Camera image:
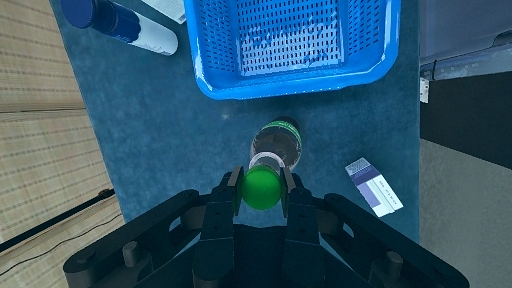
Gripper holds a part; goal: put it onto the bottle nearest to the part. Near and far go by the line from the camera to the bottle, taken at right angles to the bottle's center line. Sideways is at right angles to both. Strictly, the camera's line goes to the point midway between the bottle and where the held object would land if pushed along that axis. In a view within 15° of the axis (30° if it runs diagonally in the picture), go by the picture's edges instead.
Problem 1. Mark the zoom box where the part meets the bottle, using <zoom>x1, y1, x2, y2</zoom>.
<zoom>230, 160, 330, 260</zoom>
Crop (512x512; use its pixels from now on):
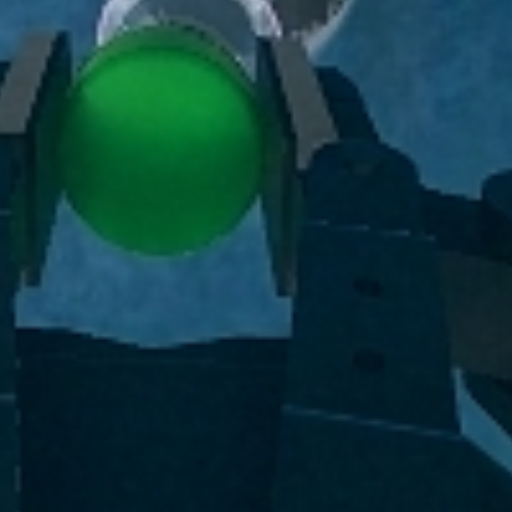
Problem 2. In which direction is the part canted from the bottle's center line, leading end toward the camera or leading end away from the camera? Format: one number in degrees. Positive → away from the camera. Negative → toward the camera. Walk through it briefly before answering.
If it were straight, the part would be seen about 28° from end-on
It's seen about 15° from end-on
Its tail end leans 28 - 15 = 13° toward the camera, so its leading end points away from the camera
Final answer: 13
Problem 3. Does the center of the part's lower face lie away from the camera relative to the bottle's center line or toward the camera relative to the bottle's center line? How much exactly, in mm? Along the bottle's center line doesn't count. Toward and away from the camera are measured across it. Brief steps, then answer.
Leading end at (161, 122), bottle at (171, 87)
Gap along the axis ≈ 7.0 mm
Pushed straight on, it lands at (169, 104)
Its miss has a component of 16.0 px away from the camera
Scale that way ≈ 5.65 px/mm
Offset = 16.0 / 5.65 = 2.8 mm
Final answer: Away, 2.8 mm
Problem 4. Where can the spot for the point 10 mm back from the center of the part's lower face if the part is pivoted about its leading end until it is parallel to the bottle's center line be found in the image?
(148, 152)
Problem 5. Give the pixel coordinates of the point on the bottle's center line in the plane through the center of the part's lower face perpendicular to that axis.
(163, 105)
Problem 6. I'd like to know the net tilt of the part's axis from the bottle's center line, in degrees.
14°
